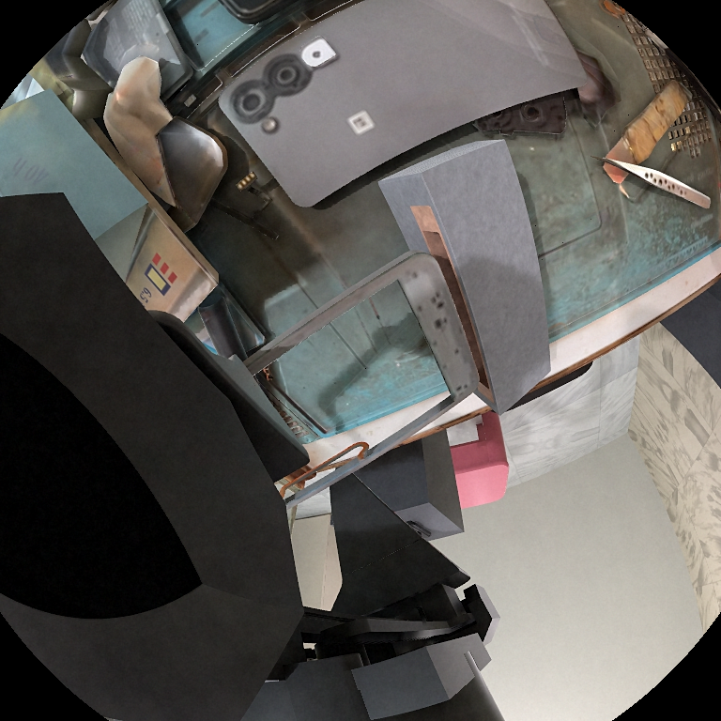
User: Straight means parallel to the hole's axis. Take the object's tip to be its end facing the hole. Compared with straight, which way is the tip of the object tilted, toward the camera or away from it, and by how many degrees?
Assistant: Toward the camera, 4°
